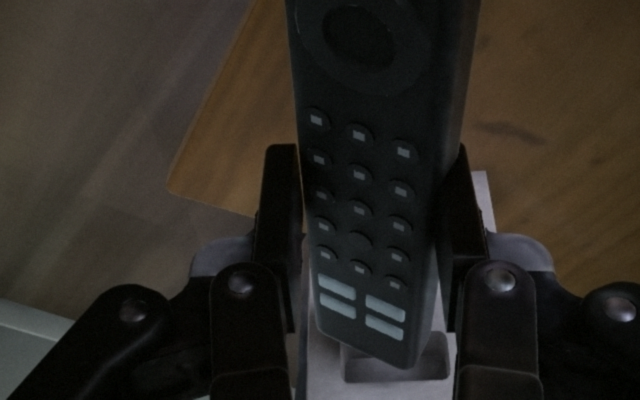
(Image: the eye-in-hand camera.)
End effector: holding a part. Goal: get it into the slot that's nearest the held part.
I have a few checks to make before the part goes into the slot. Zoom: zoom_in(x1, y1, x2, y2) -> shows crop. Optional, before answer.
zoom_in(200, 10, 590, 400)
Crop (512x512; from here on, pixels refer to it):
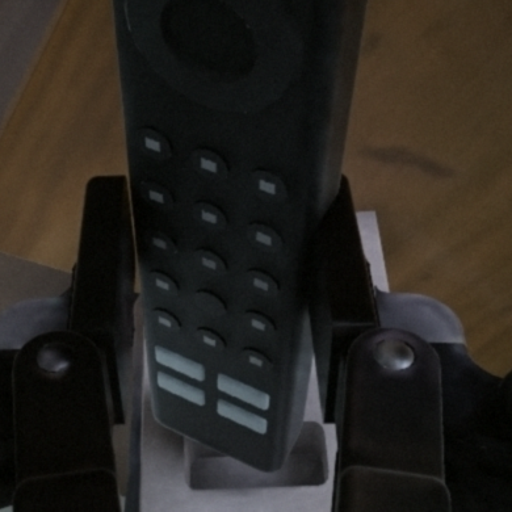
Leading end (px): [227, 426]
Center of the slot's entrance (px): [255, 455]
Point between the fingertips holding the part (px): [218, 213]
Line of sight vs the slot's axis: 27°
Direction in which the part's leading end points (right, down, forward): [0.04, 0.62, 0.78]
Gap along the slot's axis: 8.0 mm
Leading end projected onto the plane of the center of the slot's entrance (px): [229, 442]
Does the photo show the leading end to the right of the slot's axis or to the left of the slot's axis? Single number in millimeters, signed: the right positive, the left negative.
-5.8
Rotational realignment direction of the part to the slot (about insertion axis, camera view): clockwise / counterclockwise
counterclockwise
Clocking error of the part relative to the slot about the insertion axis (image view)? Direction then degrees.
CW 28 deg
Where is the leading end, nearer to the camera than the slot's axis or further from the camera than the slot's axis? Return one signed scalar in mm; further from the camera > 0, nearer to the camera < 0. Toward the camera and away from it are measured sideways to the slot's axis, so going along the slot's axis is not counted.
3.6
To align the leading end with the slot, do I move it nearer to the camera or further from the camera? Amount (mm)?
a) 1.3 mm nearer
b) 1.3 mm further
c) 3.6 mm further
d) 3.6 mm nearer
d
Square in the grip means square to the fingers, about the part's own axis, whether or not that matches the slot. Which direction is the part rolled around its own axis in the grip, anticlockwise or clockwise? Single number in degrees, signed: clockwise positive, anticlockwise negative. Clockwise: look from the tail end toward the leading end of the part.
27
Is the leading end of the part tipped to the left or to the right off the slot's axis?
Left
